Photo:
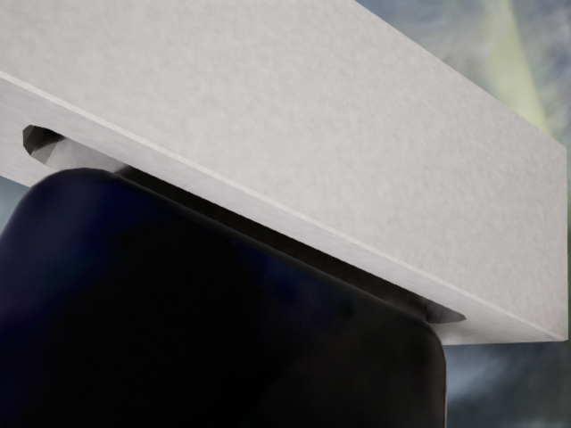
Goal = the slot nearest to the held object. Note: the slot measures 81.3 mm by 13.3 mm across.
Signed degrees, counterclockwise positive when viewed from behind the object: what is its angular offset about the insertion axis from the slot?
-5.8
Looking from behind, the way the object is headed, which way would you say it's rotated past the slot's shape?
Clockwise.
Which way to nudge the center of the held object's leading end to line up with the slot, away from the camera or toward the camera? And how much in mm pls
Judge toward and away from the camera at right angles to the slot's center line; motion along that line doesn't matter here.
toward, 0.7 mm
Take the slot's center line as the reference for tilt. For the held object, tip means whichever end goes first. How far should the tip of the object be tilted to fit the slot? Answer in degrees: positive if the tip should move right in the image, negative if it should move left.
+2.6°
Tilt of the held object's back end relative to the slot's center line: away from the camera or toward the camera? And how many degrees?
toward, 4.0°
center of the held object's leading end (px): [282, 259]
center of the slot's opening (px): [273, 246]
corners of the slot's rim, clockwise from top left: [22, 117], [475, 320], [424, 324], [23, 156]
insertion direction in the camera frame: [0.24, -0.88, 0.41]
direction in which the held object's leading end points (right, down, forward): [0.19, -0.86, 0.47]
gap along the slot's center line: 1.4 mm
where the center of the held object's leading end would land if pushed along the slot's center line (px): [284, 251]
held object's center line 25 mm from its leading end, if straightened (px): [241, 415]
